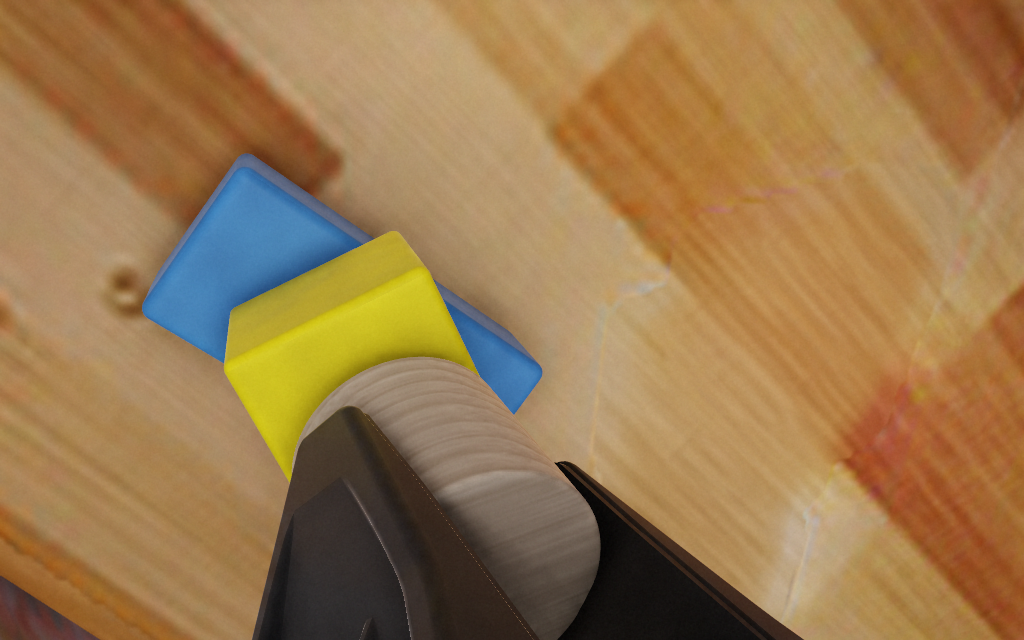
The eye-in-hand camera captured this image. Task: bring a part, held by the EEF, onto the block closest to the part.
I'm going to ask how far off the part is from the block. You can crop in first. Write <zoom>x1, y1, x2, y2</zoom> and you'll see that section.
<zoom>0, 20, 620, 640</zoom>
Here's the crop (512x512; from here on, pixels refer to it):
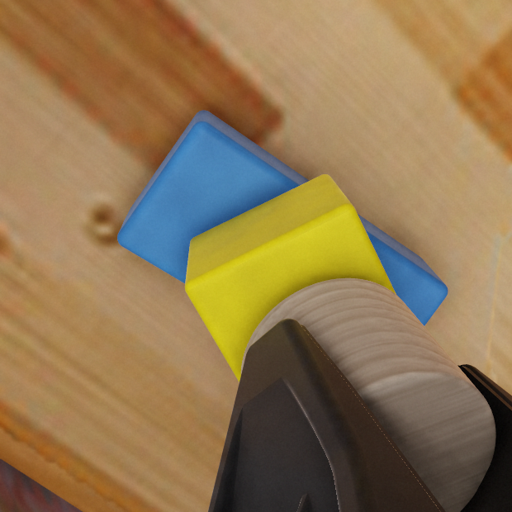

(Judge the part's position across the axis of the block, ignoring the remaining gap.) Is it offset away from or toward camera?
Away

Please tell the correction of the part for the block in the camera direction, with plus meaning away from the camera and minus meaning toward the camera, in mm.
-4.8 mm

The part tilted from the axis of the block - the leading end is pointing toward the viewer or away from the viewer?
Toward

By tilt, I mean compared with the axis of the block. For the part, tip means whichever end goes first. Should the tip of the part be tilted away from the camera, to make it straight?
Yes

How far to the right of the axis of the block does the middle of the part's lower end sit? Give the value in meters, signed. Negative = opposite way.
0.0014

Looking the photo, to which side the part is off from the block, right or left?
Right

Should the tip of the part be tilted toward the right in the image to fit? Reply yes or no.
yes

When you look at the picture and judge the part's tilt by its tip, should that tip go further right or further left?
The tip should go further right.

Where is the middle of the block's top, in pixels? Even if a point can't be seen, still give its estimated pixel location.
(311, 326)

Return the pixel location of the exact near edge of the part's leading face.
(309, 284)

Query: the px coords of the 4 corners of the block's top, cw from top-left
(180, 286), (352, 201), (429, 362), (273, 444)

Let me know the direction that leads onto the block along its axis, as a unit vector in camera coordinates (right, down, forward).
[-0.24, -0.26, 0.93]

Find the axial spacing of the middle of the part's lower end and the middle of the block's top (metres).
0.0053 m

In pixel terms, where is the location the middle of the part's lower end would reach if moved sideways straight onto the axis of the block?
(315, 337)

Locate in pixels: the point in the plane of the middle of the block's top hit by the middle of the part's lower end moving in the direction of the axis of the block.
(328, 348)
